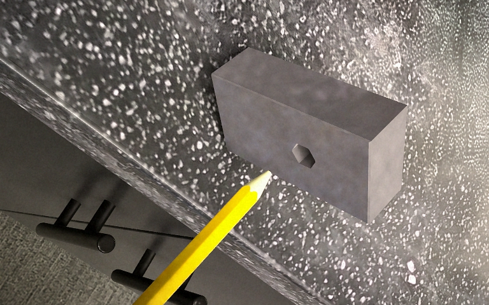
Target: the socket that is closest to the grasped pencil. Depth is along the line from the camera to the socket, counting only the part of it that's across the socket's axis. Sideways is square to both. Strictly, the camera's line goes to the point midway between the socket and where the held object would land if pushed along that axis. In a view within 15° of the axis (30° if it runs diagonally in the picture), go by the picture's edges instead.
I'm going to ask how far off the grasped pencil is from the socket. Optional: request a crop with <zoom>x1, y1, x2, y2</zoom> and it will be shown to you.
<zoom>220, 90, 370, 240</zoom>
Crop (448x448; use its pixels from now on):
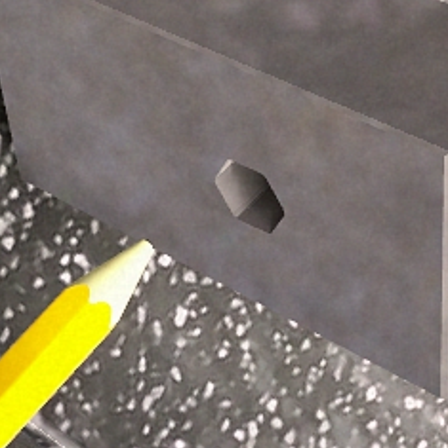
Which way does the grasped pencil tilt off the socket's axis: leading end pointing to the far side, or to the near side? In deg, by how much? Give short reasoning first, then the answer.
Leading end at (149, 243)
20 mm back along its center line: (36, 365)
If it were straight, that would be at (32, 348)
The difference has a component of 9.8 px to the far side
At about 3.7 px/mm, that's 9.8 / 3.7 = 2.6 mm
Its rear end leans asin(2.6 / 20) = 7° that way, so its leading end points to the near side
Answer: 7° to the near side
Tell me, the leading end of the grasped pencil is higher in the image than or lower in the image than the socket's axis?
Higher
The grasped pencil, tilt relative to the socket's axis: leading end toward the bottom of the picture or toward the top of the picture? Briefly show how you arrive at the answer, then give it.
Leading end at (149, 243)
20 mm back along its center line: (36, 365)
If it were straight, that would be at (32, 348)
The difference has a component of 15.2 px toward the bottom of the picture
At about 9.04 px/mm, that's 15.2 / 9.04 = 1.7 mm
Its rear end leans asin(1.7 / 20) = 5° that way, so its leading end points toward the top of the picture
Answer: Up
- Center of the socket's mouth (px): (249, 196)
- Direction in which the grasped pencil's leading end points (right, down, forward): [0.64, -0.67, 0.37]
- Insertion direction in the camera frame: [0.67, -0.57, 0.48]
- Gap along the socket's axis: 14.8 mm
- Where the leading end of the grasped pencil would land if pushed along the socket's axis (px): (228, 171)
